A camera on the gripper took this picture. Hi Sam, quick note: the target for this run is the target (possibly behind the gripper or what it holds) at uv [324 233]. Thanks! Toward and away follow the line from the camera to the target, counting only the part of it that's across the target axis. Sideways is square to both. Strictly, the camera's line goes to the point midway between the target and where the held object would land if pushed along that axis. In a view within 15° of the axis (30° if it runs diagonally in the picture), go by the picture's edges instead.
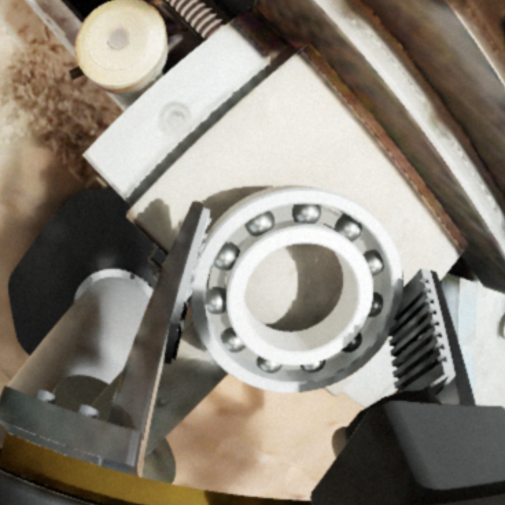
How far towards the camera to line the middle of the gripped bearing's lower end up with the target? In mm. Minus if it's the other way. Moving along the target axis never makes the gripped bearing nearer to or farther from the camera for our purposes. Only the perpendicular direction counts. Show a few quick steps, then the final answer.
Leading end at (293, 284), target at (324, 233)
Gap along the axis ≈ 12.5 mm
Pushed straight on, it lands at (284, 276)
Its miss has a component of 12.4 px closer to the camera
Scale that way ≈ 2.41 px/mm
Offset = 12.4 / 2.41 = 5.1 mm
=> -5.1
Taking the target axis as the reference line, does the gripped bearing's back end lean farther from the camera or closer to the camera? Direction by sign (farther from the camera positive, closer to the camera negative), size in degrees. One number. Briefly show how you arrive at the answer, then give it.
Leading end at (293, 284)
10 mm back along its center line: (298, 293)
If it were straight, that would be at (301, 291)
The difference has a component of 1.5 px closer to the camera
At about 2.79 px/mm, that's 1.5 / 2.79 = 0.5 mm
Its back end leans asin(0.5 / 10) = 3° that way, so its leading end points farther from the camera
=> -3
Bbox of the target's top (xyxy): [122, 41, 470, 399]
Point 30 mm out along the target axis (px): (357, 244)
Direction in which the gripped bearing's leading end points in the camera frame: [-0.23, -0.17, 0.96]
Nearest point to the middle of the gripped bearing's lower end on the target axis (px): (336, 237)
